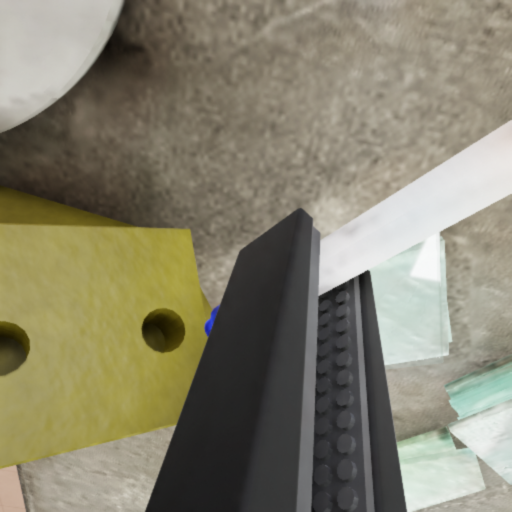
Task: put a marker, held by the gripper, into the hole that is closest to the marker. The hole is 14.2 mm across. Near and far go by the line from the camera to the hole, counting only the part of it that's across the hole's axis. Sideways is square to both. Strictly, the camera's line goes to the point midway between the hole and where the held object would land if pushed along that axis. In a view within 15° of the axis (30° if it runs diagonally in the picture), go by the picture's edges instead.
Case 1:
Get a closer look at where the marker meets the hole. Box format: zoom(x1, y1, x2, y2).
zoom(100, 260, 260, 420)
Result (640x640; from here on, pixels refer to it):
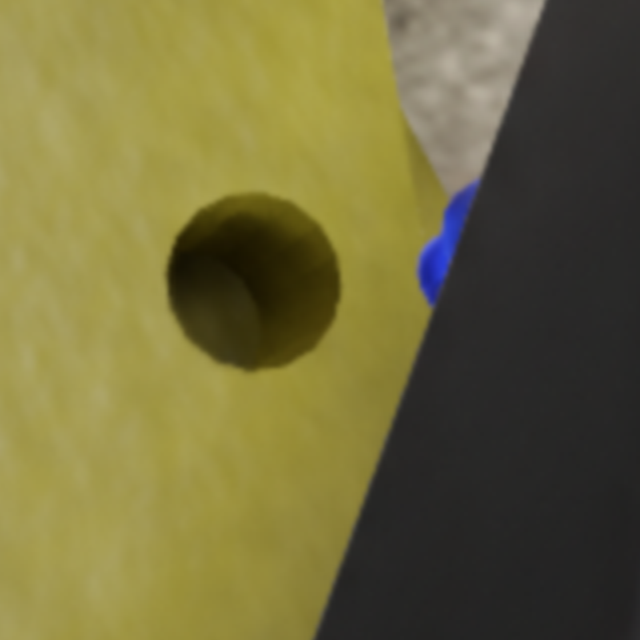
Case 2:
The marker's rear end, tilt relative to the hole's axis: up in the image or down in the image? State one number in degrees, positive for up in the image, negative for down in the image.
0
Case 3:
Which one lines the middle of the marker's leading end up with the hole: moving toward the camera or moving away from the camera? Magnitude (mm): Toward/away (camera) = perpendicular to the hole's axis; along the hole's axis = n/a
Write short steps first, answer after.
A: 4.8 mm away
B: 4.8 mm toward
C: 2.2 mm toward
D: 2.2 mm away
Leading end at [454, 280], hole at [256, 279]
Gap along the axis ≈ 19.6 mm
Pushed straight in, it lands at [353, 333]
Its miss has a component of 57.2 px away from the camera
Scale that way ≈ 11.84 px/mm
Offset = 57.2 / 11.84 = 4.8 mm
Answer: B
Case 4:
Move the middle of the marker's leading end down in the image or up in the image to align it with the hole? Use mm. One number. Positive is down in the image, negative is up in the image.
-7.8
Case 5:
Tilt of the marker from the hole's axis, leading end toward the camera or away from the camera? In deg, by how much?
18° toward
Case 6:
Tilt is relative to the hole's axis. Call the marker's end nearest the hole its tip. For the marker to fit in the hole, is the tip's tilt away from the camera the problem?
No
